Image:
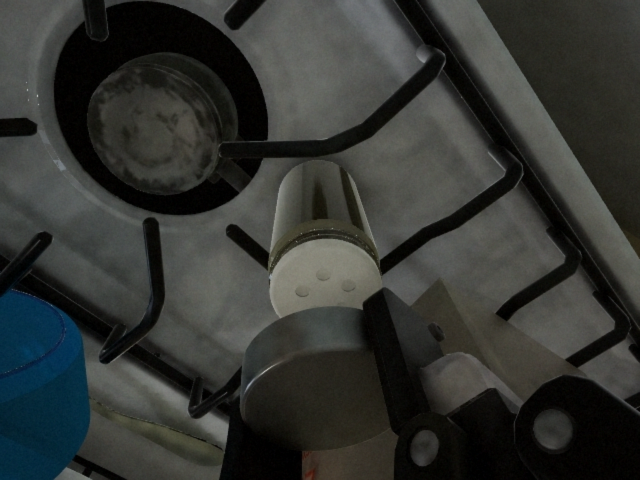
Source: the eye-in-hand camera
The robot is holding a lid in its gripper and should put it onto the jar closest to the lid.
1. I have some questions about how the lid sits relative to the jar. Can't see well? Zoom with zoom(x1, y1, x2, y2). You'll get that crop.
zoom(190, 180, 490, 480)
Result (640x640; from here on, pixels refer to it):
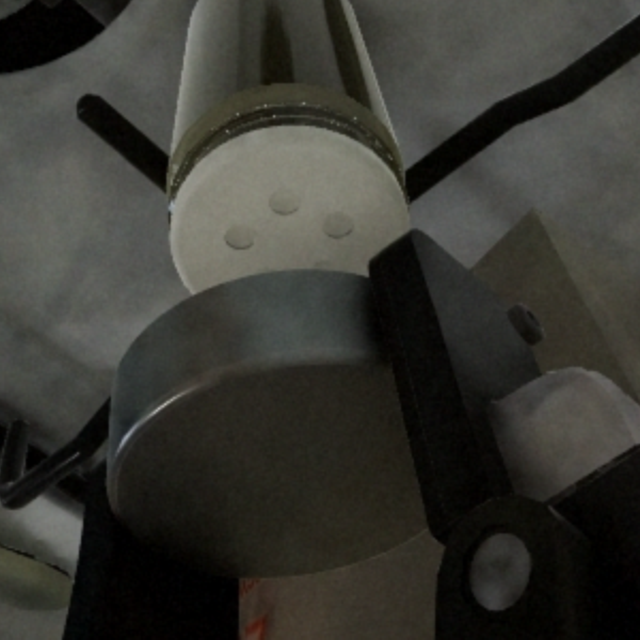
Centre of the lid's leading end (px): (285,391)
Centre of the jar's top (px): (290,243)
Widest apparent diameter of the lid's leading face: 345 px
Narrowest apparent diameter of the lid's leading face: 219 px
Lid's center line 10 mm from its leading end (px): (295,459)
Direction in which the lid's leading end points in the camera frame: [-0.11, -0.57, 0.81]
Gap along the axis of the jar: 31.8 mm
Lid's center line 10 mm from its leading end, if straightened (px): (289,452)
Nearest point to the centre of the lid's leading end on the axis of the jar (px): (303,387)
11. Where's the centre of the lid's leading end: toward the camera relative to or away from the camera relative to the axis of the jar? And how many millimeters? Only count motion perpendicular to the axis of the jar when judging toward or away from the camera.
Away, 0.4 mm
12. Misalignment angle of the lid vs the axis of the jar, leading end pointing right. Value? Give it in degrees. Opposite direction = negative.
-3.7
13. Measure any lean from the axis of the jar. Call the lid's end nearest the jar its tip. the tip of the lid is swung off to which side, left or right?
left
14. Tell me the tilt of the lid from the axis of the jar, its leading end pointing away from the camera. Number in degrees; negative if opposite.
-7.7
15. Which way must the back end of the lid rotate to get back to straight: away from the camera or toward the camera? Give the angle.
Toward the camera, 7.7°
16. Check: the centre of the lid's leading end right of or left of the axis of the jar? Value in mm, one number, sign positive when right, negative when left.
-2.4
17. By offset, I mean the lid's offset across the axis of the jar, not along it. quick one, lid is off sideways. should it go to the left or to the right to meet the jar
to the right
